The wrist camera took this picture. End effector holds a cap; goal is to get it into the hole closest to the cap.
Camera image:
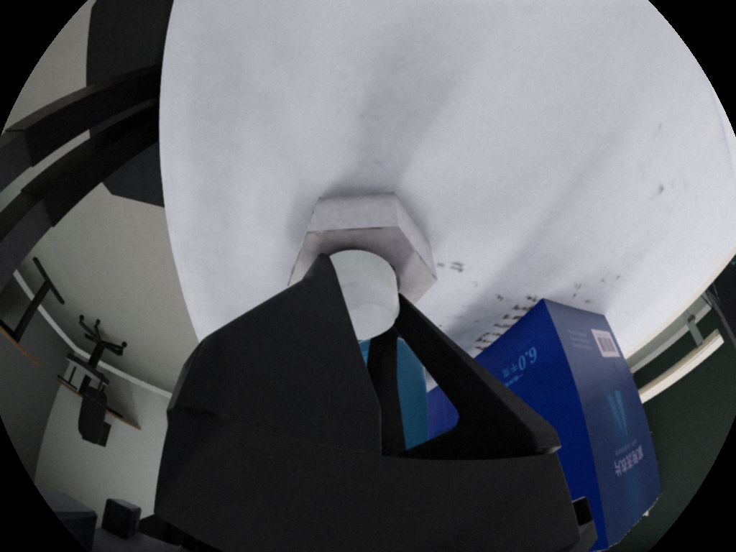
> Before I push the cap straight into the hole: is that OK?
Not yet. Swing the cap's back end 5.1° away from the camera, pivoting on its leading end. Move the cap 2.0 mm right and 5.7 mm away from the camera. Then guide it straight in.
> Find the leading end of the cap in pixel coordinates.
x=355, y=283
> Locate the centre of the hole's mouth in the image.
x=360, y=284
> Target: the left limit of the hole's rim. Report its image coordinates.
x=320, y=281
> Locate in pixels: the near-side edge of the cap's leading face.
x=357, y=249
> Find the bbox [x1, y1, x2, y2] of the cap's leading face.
[314, 249, 396, 310]
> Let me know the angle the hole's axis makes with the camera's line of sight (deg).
47.7°
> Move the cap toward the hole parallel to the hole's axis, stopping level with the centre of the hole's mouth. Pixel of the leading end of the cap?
x=356, y=274
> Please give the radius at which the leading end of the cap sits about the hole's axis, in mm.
6.0 mm
